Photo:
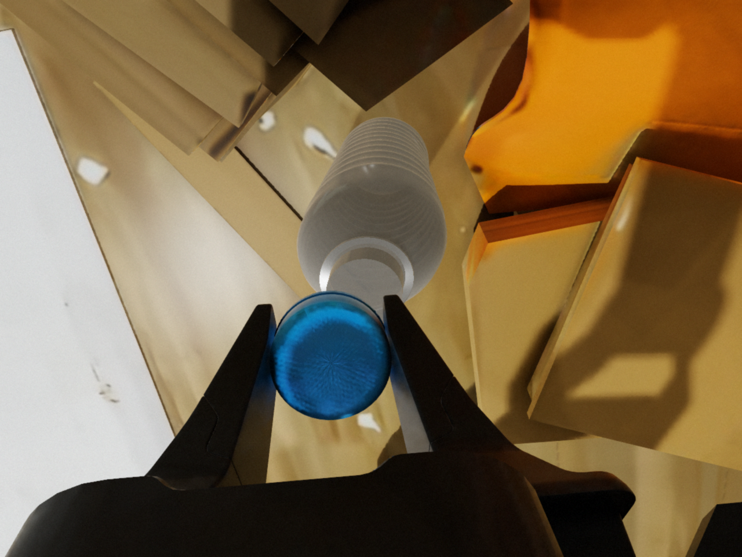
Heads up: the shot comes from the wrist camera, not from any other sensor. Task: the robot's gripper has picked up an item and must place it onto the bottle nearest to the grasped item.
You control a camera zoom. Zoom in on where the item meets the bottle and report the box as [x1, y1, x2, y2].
[220, 180, 480, 440]
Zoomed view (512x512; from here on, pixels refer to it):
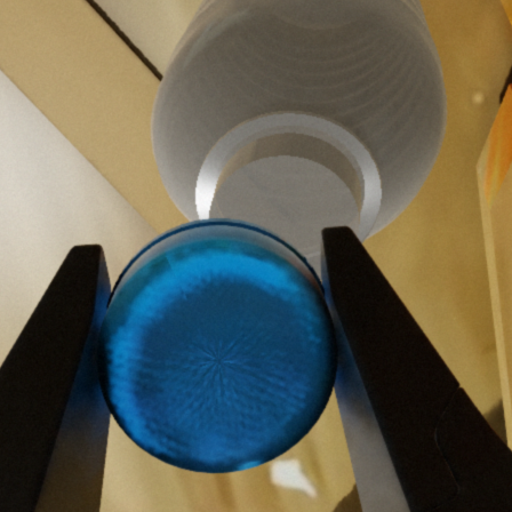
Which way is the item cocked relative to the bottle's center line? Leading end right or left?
left
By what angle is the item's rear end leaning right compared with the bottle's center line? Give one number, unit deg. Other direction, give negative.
+3
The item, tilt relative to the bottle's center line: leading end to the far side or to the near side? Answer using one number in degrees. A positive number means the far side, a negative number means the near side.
+19
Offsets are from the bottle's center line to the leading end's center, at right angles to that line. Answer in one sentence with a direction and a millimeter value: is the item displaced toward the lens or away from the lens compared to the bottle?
It is displaced 2.6 mm toward the lens.
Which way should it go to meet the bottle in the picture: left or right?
Right
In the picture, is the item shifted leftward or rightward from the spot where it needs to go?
It's shifted leftward.
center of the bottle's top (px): (284, 224)
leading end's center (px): (219, 330)
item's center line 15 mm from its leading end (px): (219, 358)
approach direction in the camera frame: [0.01, -0.44, 0.90]
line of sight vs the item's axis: 14°
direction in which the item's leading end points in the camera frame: [-0.07, -0.13, 0.99]
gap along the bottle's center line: 38.9 mm
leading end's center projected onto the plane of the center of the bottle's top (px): (234, 206)
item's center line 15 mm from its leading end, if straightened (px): (211, 393)
